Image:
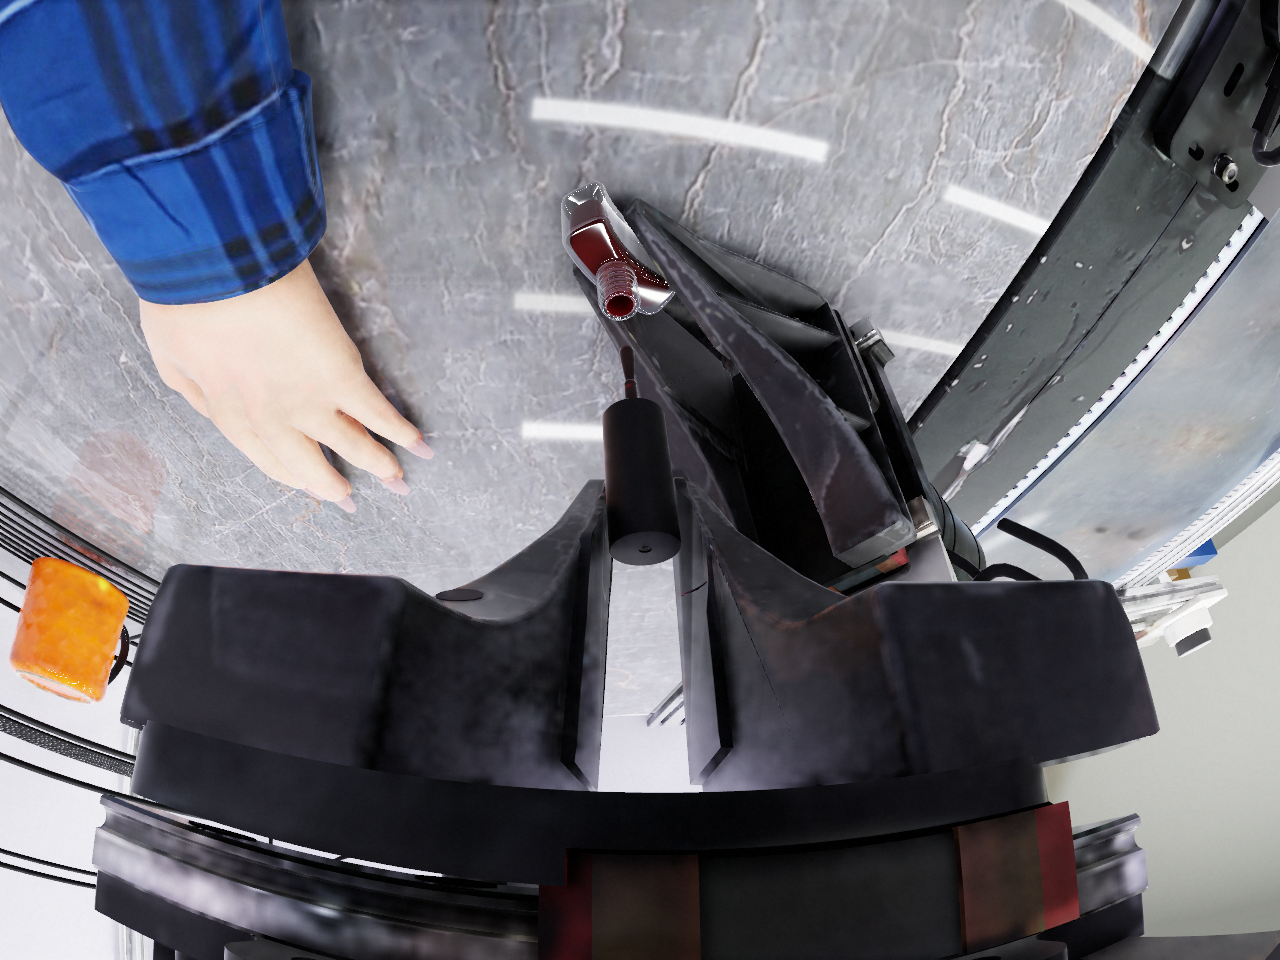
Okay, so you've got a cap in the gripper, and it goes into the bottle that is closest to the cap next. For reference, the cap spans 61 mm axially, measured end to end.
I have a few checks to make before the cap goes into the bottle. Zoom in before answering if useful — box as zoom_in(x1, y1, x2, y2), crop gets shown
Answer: zoom_in(540, 270, 720, 450)
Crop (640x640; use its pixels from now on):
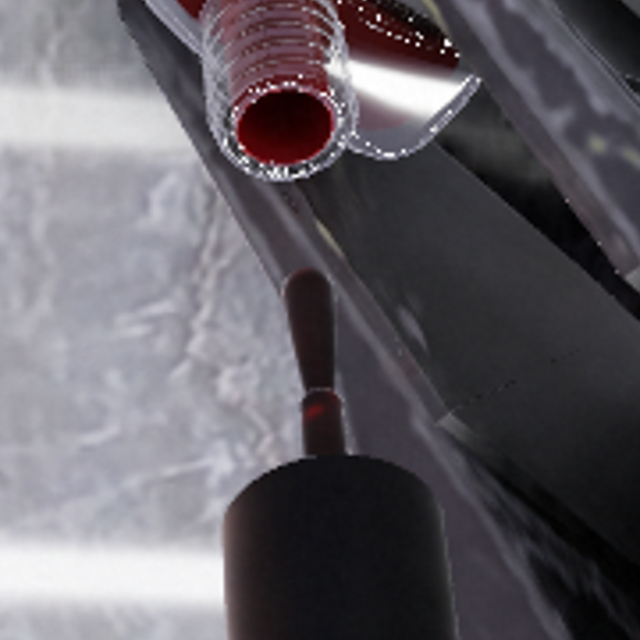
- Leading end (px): (307, 281)
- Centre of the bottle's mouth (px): (285, 128)
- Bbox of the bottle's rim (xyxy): [238, 91, 331, 163]
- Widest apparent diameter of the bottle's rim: 94 px
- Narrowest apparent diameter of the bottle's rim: 71 px
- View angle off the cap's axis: 42 deg
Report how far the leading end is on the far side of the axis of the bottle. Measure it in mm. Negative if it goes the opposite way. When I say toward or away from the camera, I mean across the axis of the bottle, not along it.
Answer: 3.4
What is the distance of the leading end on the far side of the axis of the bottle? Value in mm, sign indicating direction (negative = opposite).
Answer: 3.4
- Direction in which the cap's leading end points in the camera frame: [-0.08, -0.81, 0.58]
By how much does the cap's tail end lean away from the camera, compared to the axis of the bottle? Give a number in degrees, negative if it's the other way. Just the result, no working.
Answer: -1
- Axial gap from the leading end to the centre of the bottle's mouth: 14.3 mm
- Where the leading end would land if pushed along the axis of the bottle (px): (294, 160)
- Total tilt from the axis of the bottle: 1 deg
